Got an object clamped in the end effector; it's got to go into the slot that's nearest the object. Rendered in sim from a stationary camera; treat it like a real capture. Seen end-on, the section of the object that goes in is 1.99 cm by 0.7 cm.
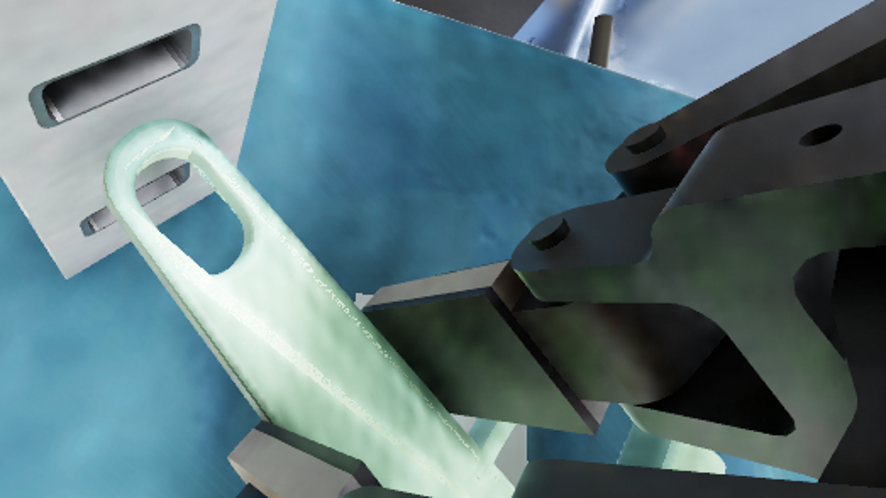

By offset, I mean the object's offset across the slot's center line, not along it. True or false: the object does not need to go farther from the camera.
True
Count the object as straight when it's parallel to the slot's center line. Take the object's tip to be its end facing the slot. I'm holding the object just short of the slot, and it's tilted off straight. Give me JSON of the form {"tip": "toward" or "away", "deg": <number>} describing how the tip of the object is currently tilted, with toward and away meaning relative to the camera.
{"tip": "toward", "deg": 14}
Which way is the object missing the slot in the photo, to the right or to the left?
It's missing it to the left.
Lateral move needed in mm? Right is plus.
4 mm
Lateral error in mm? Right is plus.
-4 mm
